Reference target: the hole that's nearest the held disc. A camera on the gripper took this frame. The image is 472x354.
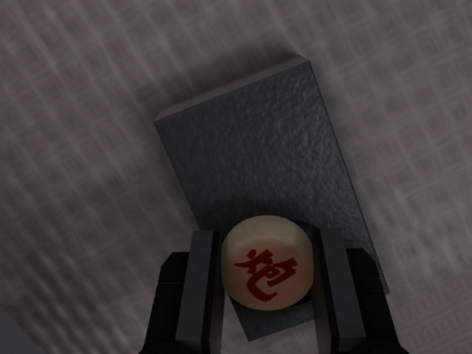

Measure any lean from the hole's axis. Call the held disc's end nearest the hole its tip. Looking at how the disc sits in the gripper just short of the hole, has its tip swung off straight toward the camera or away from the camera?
Its tip has swung 12° toward the camera.
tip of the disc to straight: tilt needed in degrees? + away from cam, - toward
+12°
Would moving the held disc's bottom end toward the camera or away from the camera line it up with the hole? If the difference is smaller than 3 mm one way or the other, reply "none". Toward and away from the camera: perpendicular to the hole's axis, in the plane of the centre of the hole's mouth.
Away
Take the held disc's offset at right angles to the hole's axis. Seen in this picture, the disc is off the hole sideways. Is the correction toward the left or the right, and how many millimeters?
Toward the right, 5.1 mm
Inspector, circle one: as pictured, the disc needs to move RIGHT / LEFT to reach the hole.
Right
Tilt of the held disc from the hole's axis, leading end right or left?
Right
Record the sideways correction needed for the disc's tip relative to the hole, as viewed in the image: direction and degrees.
Left, 4°
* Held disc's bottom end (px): (266, 250)
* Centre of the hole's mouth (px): (288, 263)
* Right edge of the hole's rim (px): (334, 255)
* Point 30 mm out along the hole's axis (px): (300, 319)
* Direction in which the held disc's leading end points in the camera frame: [0.02, -0.47, 0.88]
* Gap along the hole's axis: 7.0 mm
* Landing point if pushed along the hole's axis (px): (265, 240)
